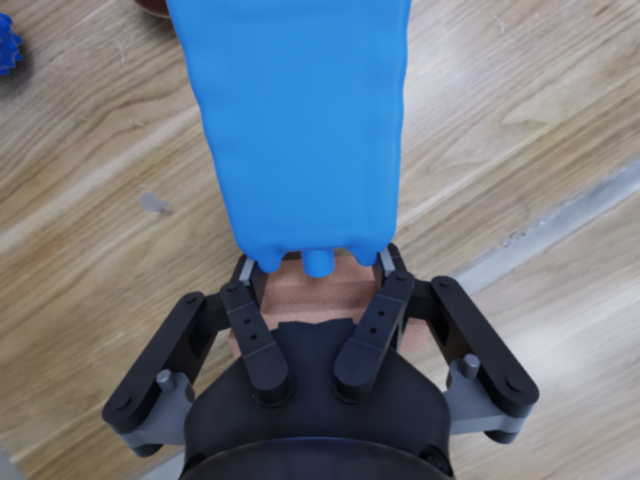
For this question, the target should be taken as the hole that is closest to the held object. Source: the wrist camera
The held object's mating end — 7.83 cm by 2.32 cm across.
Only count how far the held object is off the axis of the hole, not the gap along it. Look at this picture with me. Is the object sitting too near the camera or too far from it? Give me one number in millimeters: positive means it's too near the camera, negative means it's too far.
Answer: +2 mm
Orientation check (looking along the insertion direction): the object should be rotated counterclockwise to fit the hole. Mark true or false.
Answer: True
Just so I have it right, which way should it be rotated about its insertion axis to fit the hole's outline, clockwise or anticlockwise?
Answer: Anticlockwise
